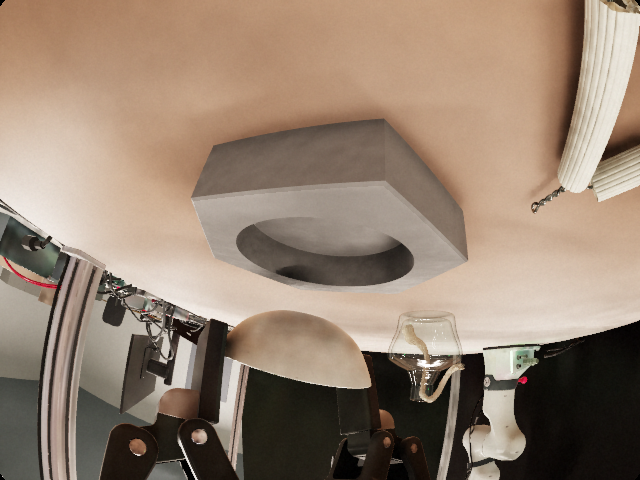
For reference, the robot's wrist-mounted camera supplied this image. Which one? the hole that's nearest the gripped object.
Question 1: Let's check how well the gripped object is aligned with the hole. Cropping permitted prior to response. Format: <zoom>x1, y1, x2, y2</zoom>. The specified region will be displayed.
<zoom>180, 150, 510, 480</zoom>
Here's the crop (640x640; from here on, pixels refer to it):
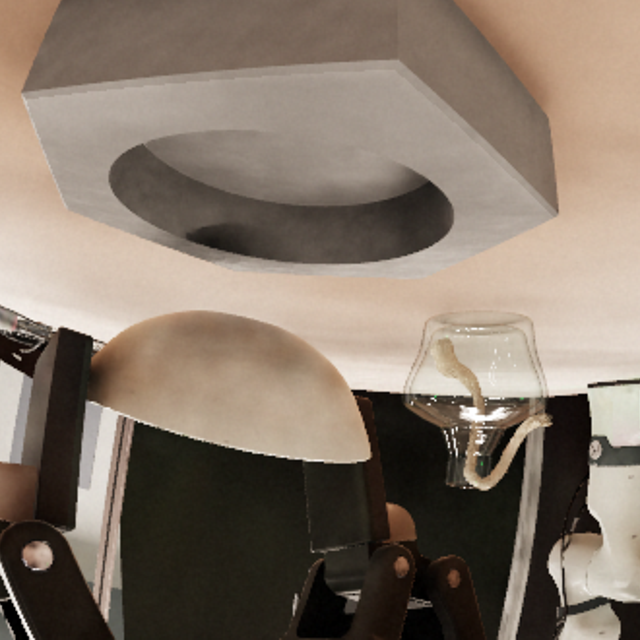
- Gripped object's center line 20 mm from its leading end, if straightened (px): (230, 408)
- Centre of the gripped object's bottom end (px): (243, 320)
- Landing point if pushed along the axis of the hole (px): (253, 253)
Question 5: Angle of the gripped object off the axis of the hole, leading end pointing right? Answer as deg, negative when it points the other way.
4.7
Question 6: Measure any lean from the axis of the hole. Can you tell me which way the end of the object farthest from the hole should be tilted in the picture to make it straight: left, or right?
Right
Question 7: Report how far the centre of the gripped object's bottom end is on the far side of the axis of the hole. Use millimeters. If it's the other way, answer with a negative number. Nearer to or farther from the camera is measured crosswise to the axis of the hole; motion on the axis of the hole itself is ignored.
27.6
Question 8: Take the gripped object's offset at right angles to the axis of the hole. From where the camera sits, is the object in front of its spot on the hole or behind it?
behind
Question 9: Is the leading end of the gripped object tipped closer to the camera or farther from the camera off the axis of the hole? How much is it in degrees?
Closer, 1.1°
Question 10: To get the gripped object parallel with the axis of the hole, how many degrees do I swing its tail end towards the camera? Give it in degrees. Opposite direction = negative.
1.1
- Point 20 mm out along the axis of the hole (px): (264, 324)
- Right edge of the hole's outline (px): (443, 238)
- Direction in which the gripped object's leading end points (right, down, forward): [0.21, -0.90, 0.39]
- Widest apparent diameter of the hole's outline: 348 px
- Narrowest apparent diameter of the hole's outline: 127 px
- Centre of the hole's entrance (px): (278, 216)
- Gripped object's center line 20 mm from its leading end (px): (223, 406)
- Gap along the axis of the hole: 16.1 mm
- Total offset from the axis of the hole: 27.9 mm
